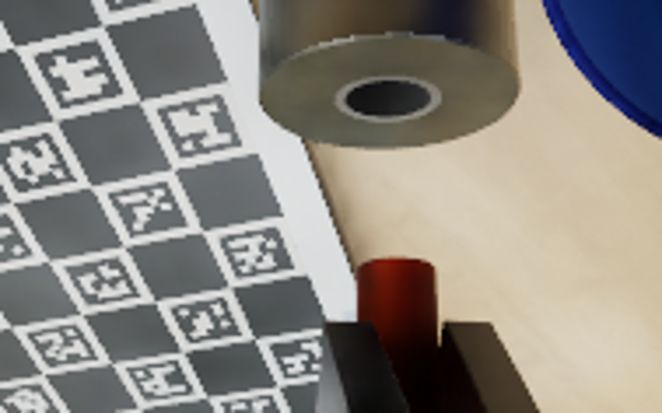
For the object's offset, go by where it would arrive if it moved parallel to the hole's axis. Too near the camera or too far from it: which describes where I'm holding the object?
Too near the camera.
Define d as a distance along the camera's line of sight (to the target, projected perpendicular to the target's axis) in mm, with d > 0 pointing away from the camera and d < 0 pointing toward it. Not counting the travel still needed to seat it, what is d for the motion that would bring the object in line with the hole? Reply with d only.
4.8
